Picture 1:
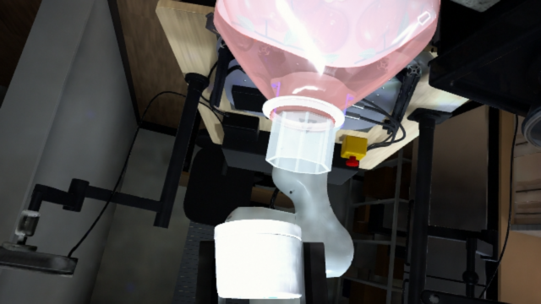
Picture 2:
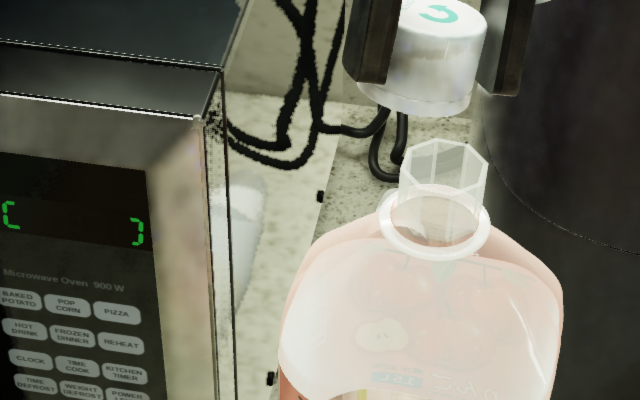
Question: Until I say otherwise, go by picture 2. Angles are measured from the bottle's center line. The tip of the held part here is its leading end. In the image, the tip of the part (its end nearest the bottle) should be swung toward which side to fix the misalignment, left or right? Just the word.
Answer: right
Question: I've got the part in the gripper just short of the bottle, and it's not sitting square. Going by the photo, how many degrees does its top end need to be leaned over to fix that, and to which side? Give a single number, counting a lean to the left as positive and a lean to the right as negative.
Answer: 7.2°
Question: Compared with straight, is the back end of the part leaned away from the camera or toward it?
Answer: Away from the camera
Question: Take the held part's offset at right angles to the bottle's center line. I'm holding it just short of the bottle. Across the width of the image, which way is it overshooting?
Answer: To the left.
